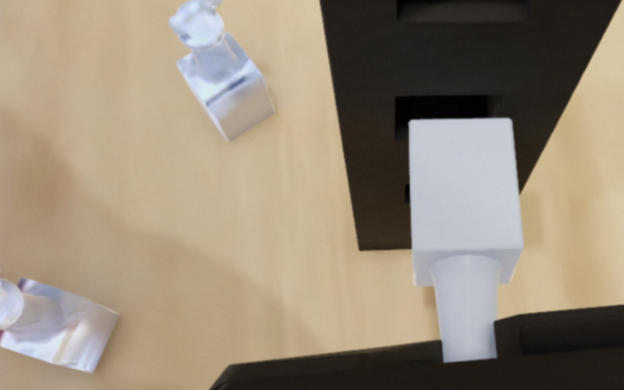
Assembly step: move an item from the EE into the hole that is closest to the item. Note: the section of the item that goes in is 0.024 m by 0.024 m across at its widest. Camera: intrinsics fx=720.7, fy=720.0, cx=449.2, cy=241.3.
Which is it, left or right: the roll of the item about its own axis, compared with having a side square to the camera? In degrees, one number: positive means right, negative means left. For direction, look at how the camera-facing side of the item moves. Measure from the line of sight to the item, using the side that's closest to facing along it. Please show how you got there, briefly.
Across its leading end, its midline runs from (409, 144) to (506, 142)
Square to the camera, that would run from (409, 146) to (506, 140)
So it's rolled about 5° right
=> 5
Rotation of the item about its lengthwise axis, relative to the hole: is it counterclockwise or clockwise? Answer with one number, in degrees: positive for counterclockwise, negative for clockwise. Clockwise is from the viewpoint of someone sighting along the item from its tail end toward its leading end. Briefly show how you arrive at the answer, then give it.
Across its leading end, its midline runs from (409, 144) to (506, 142)
Matched to the hole, that would run from (409, 143) to (505, 143)
So it's rolled about 2° counterclockwise
=> 2
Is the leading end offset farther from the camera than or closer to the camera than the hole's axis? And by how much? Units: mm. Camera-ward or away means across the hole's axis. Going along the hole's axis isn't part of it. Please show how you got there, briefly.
Leading end at (457, 143), hole at (445, 118)
Gap along the axis ≈ 6.1 mm
Pushed straight in, it lands at (456, 121)
Its miss has a component of 3.0 px farther from the camera
Scale that way ≈ 1.73 px/mm
Offset = 3.0 / 1.73 = 1.7 mm
=> farther, 1.7 mm
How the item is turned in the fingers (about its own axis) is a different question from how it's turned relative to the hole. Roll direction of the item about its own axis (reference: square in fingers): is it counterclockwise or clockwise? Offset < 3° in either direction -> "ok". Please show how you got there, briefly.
Across its leading end, its midline runs from (409, 144) to (506, 142)
Square in the fingers, that would run from (409, 148) to (506, 139)
So it's rolled about 8° clockwise
=> clockwise
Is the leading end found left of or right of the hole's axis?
right
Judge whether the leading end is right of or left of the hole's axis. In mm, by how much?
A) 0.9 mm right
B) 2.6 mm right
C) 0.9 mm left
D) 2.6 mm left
B
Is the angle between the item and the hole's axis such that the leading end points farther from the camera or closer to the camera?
farther
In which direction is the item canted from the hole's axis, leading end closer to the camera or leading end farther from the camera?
farther
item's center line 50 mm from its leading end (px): (469, 341)
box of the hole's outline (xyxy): [394, 94, 503, 140]
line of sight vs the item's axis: 59°
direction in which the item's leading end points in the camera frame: [-0.05, -0.92, 0.39]
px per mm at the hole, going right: 4.1
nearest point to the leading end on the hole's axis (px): (446, 141)
